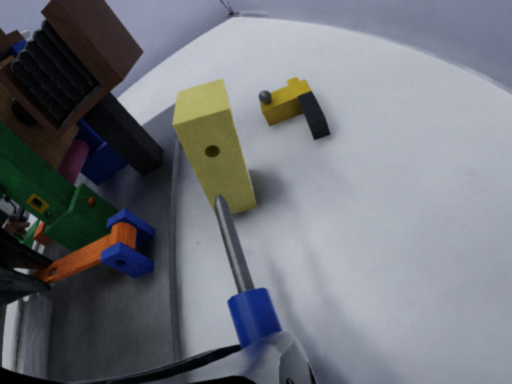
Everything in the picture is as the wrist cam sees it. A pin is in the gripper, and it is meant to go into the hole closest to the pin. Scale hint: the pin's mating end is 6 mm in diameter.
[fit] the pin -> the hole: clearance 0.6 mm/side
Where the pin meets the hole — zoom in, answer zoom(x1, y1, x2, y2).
zoom(130, 90, 290, 250)
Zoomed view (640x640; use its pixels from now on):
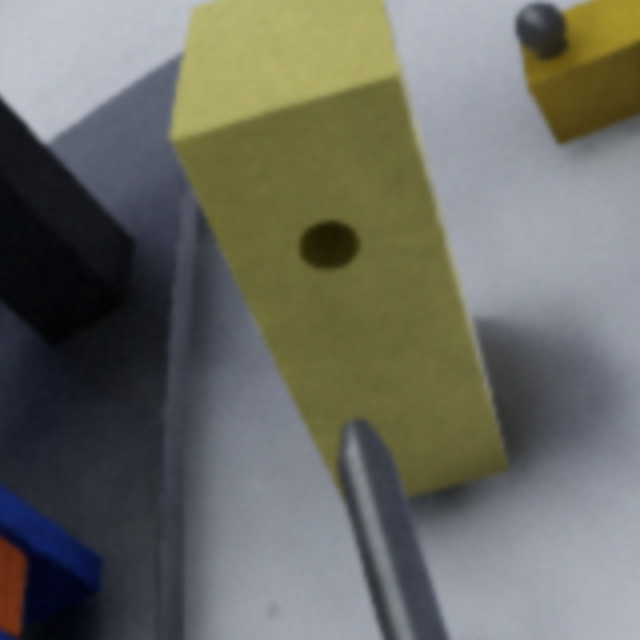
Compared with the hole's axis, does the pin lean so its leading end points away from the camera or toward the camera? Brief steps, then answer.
Leading end at (354, 425)
20 mm back along its center line: (401, 590)
If it were straight, that would be at (374, 582)
The difference has a component of 13.4 px away from the camera
At about 5.81 px/mm, that's 13.4 / 5.81 = 2.3 mm
Its back end leans asin(2.3 / 20) = 7° that way, so its leading end points toward the camera
Final answer: toward
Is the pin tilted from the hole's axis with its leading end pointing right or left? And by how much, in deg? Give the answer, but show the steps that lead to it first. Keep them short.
Leading end at (354, 425)
20 mm back along its center line: (401, 590)
If it were straight, that would be at (374, 582)
The difference has a component of 26.6 px right
At about 10.62 px/mm, that's 26.6 / 10.62 = 2.5 mm
Its back end leans asin(2.5 / 20) = 7° that way, so its leading end points left
Final answer: 7° left
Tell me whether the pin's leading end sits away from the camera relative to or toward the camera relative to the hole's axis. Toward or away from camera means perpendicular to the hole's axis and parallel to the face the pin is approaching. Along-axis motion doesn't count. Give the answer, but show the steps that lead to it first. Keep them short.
Leading end at (354, 425), hole at (329, 246)
Gap along the axis ≈ 23.3 mm
Pushed straight in, it lands at (339, 284)
Its miss has a component of 39.4 px away from the camera
Scale that way ≈ 6.52 px/mm
Offset = 39.4 / 6.52 = 6.0 mm
Final answer: away
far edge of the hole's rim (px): (331, 269)
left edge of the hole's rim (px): (298, 249)
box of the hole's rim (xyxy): [298, 221, 359, 269]
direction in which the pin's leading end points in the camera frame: [-0.30, -0.78, 0.55]
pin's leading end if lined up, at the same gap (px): (342, 385)
